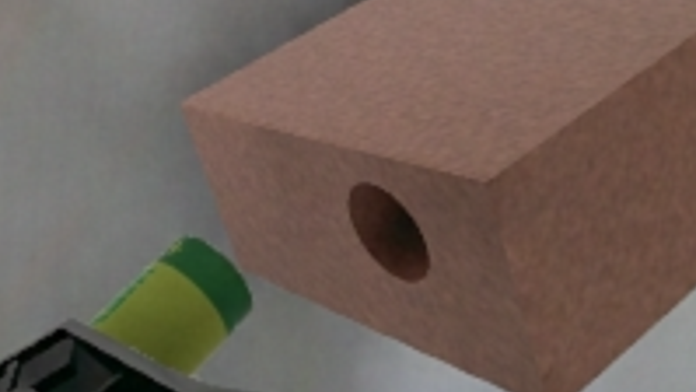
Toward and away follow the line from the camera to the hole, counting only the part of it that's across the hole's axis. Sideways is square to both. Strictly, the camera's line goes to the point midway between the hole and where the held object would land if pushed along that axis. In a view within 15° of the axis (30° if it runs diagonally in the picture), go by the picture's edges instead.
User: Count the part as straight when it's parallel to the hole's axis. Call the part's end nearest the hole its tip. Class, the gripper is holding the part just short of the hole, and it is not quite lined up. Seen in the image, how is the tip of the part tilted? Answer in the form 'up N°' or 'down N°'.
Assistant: up 11°
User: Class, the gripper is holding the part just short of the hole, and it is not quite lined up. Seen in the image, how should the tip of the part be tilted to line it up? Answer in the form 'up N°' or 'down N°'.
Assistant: down 11°
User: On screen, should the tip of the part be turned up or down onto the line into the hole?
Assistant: down
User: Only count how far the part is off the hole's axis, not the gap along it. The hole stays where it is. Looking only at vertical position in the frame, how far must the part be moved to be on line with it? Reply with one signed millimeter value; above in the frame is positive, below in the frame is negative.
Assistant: -6.3 mm
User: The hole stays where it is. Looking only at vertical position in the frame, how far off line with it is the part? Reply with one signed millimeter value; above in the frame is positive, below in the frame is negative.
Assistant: +6.3 mm
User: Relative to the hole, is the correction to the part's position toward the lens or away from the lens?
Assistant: Toward the lens
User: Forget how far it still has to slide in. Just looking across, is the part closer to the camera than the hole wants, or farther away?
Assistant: farther away
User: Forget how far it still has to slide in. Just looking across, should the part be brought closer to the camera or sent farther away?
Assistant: closer
